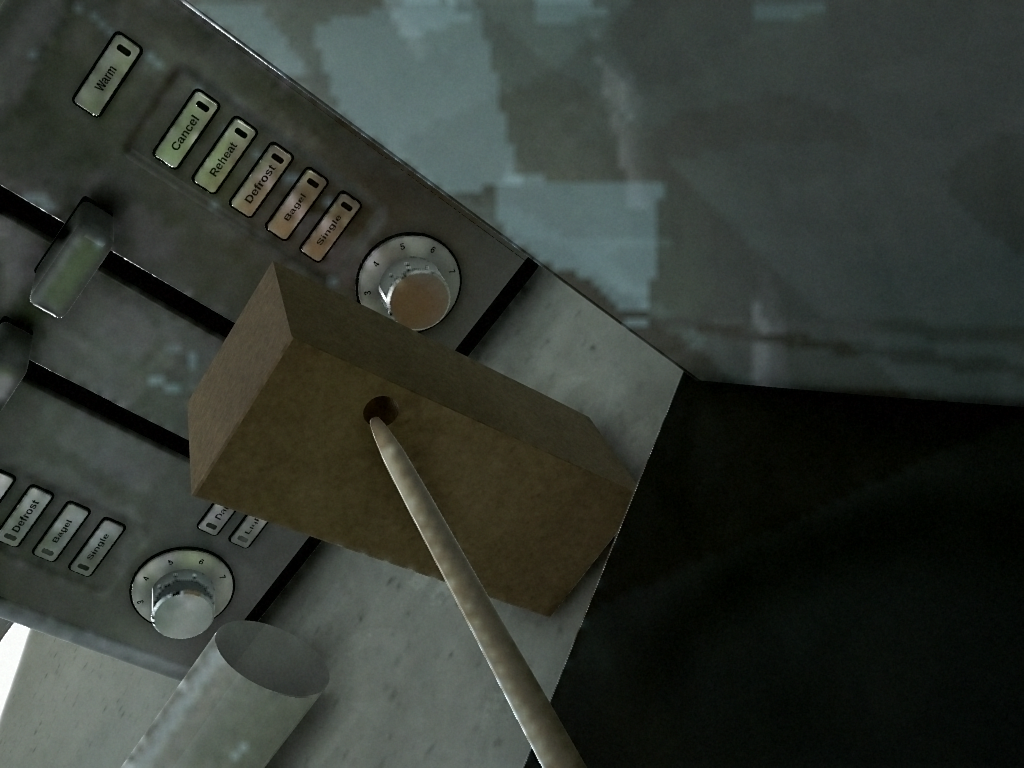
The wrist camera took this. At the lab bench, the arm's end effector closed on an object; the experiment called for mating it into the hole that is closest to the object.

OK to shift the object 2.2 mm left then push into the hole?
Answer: No. That move goes the wrong way. Tilt the object's rear end 6° left and 6° toward the camera, pivoting on its leading end. Shift the object 2.2 mm right. Then guide it straight in.
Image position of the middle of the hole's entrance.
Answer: (381, 411)
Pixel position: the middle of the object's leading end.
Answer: (374, 419)
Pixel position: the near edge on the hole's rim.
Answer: (376, 397)
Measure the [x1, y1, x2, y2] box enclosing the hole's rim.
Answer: [363, 396, 398, 427]
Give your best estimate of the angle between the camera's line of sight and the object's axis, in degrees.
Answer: 39°
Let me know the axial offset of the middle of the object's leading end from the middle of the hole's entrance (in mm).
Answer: 1.2 mm
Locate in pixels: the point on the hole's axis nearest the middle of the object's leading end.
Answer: (382, 414)
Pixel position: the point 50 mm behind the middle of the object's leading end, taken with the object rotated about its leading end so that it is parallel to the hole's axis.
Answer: (420, 552)
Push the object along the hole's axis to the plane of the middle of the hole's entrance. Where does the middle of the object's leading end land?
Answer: (373, 417)
